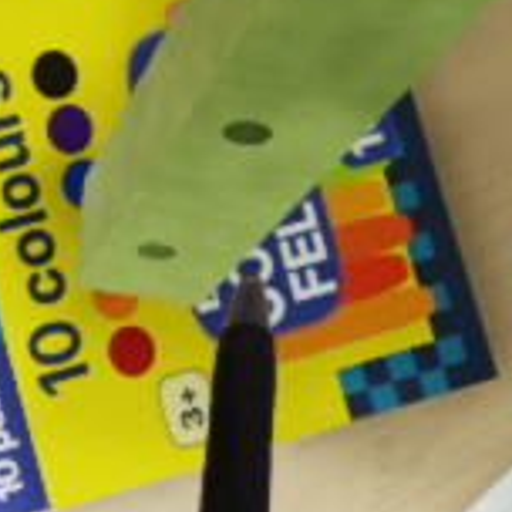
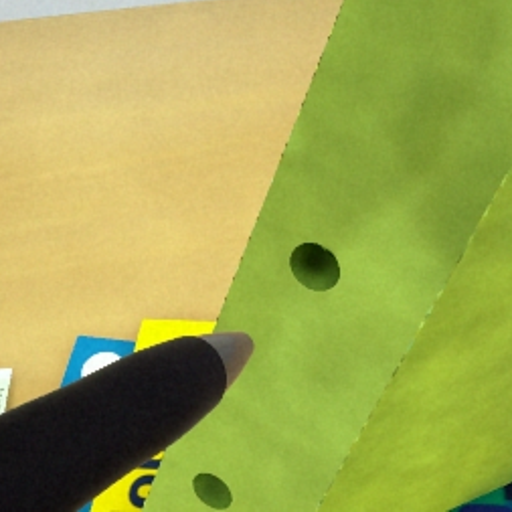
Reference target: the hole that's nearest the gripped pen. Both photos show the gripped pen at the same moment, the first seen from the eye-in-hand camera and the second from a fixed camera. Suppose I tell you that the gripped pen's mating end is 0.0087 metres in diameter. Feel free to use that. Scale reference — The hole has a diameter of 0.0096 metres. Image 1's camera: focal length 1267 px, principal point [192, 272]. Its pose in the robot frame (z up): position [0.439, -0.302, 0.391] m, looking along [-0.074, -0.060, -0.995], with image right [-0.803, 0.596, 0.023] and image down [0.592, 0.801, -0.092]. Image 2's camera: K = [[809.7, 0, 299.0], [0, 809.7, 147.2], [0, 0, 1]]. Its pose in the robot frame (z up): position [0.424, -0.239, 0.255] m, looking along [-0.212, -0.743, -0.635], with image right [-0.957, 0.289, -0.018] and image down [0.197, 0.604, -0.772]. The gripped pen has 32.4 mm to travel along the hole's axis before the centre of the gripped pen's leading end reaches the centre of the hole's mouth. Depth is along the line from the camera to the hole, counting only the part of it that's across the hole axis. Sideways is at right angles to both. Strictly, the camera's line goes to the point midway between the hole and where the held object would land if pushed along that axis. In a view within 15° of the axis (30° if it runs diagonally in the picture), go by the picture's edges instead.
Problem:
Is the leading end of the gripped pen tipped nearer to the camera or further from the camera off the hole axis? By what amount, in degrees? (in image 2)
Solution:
15 deg further
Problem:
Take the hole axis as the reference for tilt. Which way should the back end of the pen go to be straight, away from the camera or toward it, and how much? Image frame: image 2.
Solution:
Away from the camera, 15 degrees.
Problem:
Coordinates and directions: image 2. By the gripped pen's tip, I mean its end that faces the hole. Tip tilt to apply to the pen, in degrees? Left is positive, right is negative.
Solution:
+10°
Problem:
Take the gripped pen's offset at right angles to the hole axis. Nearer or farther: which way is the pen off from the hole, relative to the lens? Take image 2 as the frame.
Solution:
Nearer
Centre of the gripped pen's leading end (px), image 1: [251, 278]
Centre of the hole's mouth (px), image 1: [247, 133]
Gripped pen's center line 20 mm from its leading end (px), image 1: [244, 367]
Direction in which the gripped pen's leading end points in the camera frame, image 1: [0.09, -0.76, 0.64]
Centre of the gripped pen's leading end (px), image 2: [242, 345]
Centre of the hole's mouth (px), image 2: [314, 267]
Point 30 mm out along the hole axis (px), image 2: [236, 364]
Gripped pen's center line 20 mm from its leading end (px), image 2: [165, 389]
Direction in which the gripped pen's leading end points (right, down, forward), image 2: [0.38, -0.03, 0.92]
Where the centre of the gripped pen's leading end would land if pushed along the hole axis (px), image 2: [327, 242]
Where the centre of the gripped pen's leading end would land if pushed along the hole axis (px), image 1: [259, 120]
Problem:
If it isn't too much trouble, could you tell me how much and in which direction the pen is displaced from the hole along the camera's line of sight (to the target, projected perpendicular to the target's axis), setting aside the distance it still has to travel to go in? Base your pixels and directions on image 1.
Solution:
5.6 mm toward the camera
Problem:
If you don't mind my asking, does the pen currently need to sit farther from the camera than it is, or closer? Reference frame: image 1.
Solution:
farther
